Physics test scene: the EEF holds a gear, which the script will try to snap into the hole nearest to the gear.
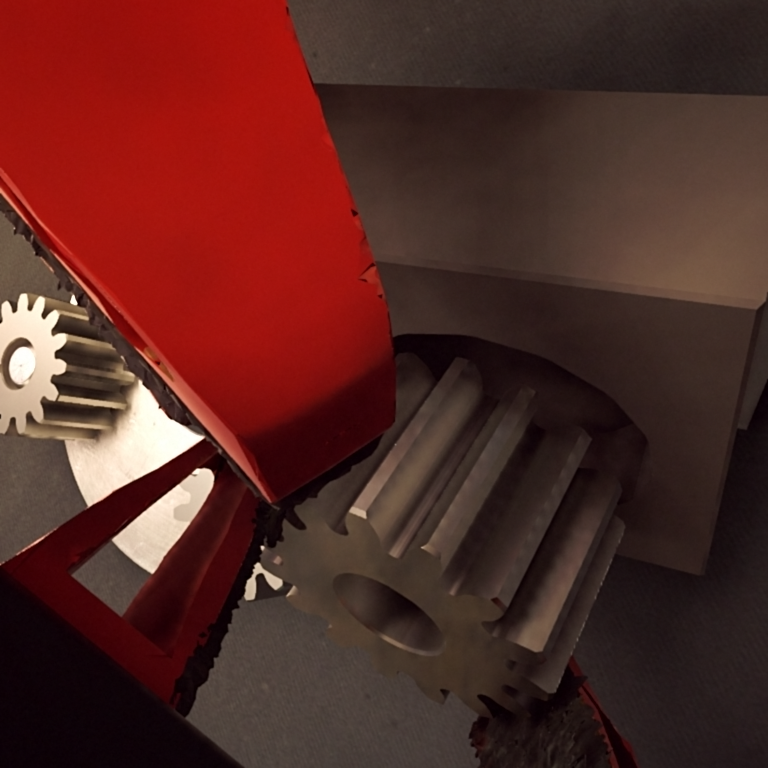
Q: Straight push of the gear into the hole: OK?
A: No. Swing the gear's tail end 9 deg right and 8 deg farther from the camera, pivoting on its leading end. Then guide it straight in.
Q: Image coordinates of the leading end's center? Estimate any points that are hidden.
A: [477, 466]
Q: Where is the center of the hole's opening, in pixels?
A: [491, 433]
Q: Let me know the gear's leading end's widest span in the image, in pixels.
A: 307 px
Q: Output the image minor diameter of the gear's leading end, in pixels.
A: 168 px
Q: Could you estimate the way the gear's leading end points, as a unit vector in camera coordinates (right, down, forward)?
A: [0.50, -0.66, 0.56]
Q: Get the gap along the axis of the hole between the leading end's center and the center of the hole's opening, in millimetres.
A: 6.0 mm
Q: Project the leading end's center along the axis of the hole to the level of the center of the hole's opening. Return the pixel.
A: [490, 431]
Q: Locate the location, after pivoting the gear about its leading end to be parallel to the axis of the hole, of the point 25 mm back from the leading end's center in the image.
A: [414, 636]
